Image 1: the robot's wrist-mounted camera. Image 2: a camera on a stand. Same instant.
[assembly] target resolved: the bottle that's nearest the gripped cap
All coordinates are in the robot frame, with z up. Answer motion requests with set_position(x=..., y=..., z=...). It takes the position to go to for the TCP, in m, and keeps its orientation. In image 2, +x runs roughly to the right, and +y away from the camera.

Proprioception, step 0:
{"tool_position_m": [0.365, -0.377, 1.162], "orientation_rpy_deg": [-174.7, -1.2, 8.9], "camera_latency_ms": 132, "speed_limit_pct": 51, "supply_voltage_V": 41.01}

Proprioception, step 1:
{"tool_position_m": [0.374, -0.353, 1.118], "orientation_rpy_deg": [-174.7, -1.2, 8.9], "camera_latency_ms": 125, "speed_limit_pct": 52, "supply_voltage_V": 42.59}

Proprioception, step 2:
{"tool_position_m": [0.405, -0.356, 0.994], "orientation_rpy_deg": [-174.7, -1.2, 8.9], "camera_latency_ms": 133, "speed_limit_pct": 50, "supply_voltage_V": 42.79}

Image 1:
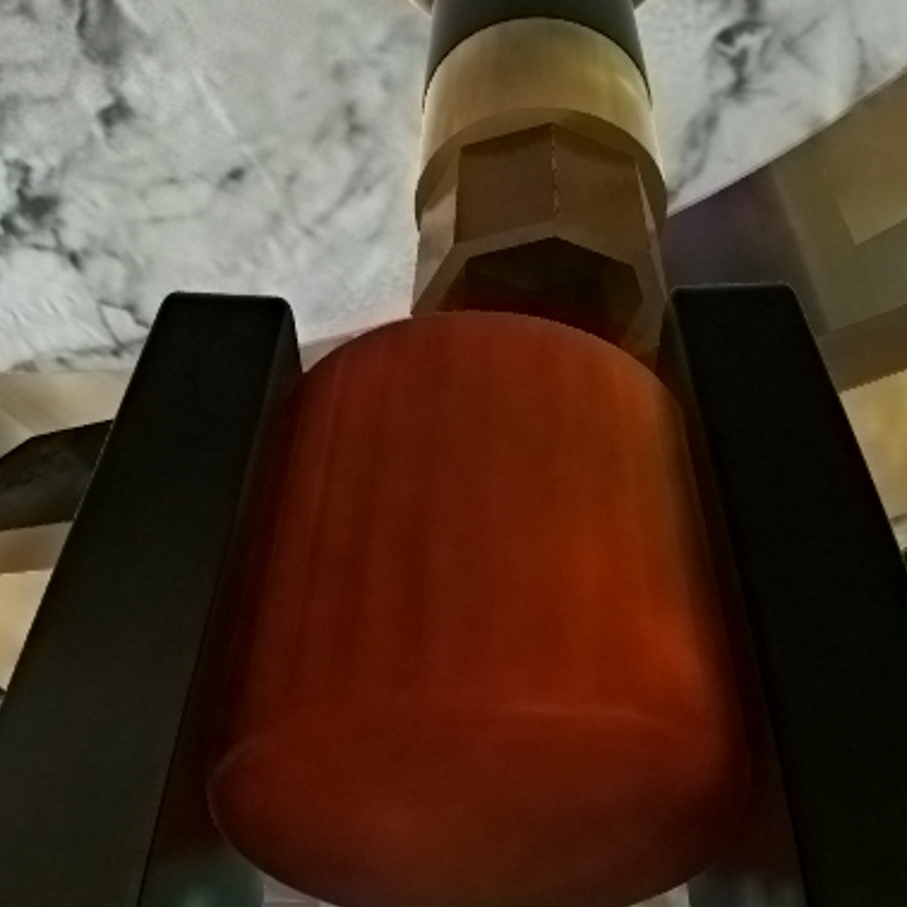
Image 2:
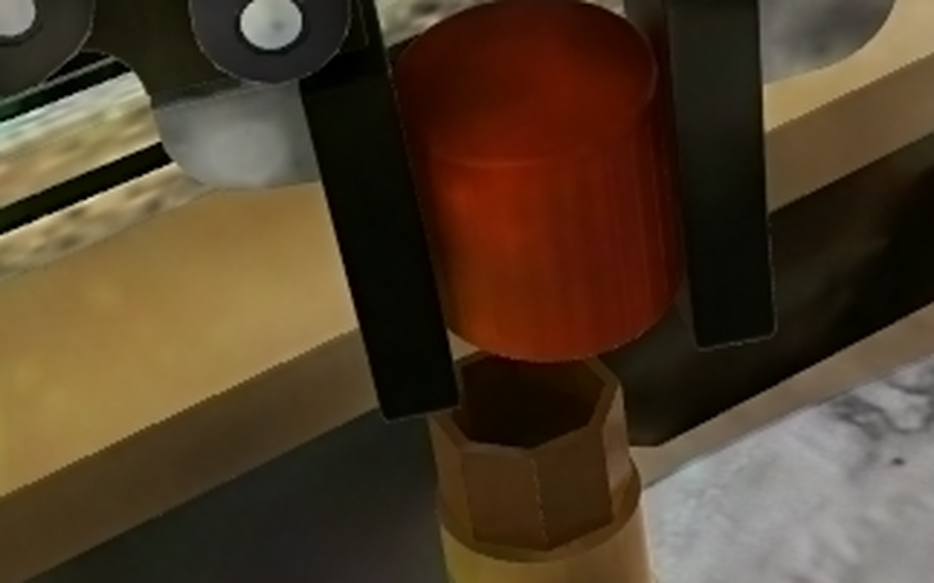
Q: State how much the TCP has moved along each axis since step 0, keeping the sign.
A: [0.040, 0.021, -0.168]

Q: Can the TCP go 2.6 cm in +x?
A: set_position(x=0.431, y=-0.356, z=0.994)

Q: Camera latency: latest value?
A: 133 ms

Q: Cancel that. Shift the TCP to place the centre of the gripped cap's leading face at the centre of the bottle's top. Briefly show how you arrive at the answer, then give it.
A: Now at [0.405, -0.356, 0.994]
Move by [-0.005, 0.005, -0.019]
x: 0.405 - 0.005 = 0.400
y: -0.356 + 0.005 = -0.351
z: 0.994 - 0.019 = 0.975
Final answer: set_position(x=0.400, y=-0.351, z=0.975)
